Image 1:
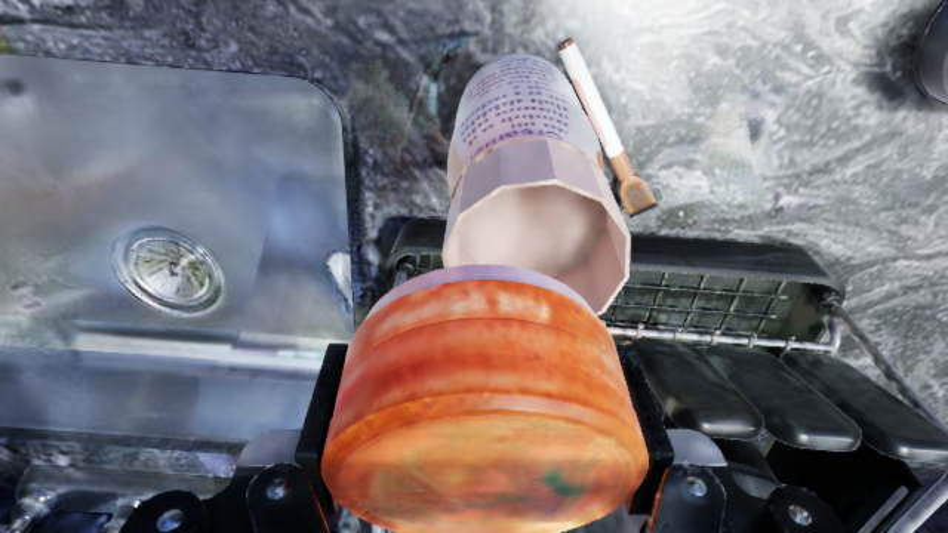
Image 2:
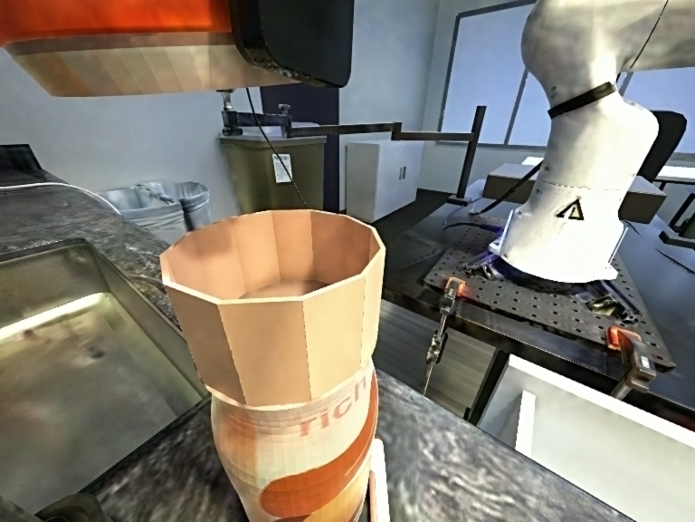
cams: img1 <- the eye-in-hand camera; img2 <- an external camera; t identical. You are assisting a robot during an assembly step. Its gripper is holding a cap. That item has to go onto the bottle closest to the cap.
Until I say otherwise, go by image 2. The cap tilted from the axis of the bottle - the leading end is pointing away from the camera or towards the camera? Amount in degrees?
away, 8°
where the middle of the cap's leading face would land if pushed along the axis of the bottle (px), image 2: (243, 228)
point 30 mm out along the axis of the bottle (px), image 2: (268, 132)
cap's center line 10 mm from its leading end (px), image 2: (199, 31)
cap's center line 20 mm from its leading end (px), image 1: (482, 415)
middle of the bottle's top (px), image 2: (281, 239)
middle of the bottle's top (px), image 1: (535, 265)
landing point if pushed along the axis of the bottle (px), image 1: (483, 265)

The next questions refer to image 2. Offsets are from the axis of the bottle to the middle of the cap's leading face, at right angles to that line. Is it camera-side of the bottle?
No.

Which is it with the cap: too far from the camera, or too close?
Too far from the camera, 14 mm.
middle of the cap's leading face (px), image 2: (215, 82)
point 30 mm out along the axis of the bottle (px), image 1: (542, 322)

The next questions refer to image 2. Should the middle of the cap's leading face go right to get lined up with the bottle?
yes

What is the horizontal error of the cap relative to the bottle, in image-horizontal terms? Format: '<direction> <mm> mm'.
left 11 mm
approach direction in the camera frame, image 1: [0.04, -0.56, 0.83]
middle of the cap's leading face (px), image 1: (480, 349)

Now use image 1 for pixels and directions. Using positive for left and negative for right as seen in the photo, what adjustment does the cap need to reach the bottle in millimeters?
-18 mm
